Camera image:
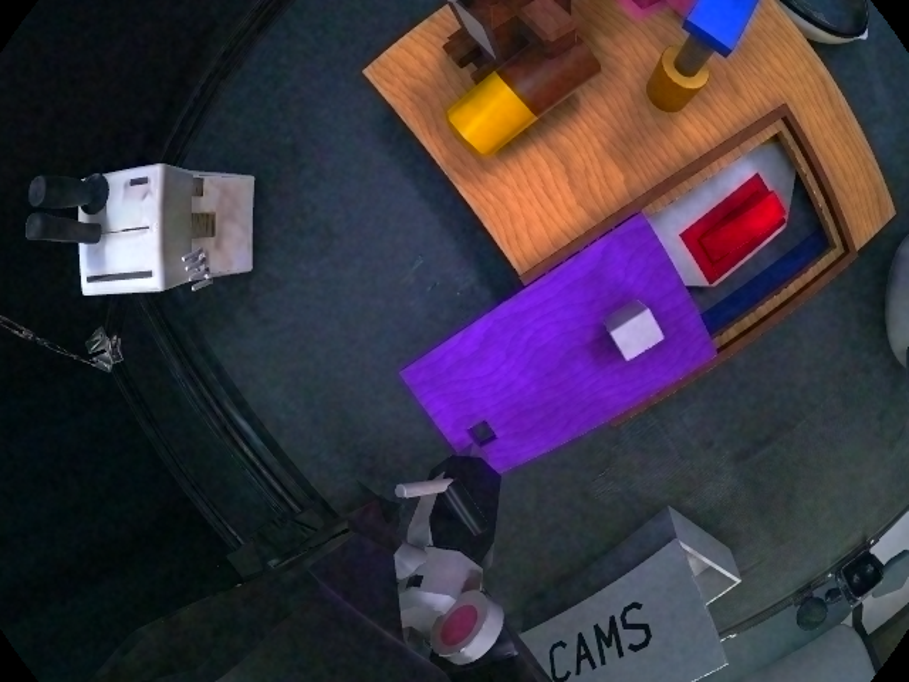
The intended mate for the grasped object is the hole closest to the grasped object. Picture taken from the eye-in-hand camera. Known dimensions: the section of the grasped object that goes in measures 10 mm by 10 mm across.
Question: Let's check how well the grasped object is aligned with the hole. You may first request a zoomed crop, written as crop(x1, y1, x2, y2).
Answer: crop(420, 390, 570, 540)
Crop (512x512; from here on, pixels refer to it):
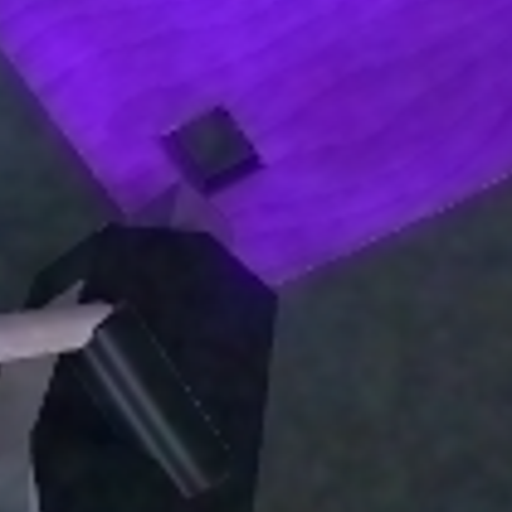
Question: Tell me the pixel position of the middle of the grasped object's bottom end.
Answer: (183, 209)
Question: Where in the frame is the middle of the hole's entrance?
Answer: (209, 152)
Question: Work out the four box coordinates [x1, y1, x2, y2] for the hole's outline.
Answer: [155, 104, 264, 198]
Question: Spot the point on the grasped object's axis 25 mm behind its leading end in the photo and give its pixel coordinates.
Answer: (154, 328)
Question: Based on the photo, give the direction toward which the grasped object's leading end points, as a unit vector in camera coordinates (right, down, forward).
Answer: [0.17, -0.26, 0.95]
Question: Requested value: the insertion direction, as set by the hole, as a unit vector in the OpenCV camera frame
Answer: [0.27, -0.26, 0.93]
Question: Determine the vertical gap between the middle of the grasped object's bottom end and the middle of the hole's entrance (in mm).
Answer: 26
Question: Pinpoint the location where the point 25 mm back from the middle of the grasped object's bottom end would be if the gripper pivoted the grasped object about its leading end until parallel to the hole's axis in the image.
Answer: (130, 325)
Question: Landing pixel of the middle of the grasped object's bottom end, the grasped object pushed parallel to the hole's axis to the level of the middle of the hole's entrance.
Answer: (224, 116)
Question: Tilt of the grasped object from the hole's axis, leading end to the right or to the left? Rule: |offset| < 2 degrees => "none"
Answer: left
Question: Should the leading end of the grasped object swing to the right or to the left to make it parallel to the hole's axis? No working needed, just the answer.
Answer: right
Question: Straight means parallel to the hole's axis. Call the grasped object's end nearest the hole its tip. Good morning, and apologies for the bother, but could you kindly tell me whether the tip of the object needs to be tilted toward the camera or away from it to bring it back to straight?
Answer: Toward
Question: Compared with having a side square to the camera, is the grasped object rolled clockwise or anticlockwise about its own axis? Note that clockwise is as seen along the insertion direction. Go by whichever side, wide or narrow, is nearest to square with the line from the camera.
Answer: clockwise
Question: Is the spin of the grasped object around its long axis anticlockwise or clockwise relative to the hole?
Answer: anticlockwise
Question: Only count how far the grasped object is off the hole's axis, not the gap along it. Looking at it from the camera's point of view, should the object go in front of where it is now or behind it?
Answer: behind
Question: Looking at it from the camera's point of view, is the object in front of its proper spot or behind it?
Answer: front
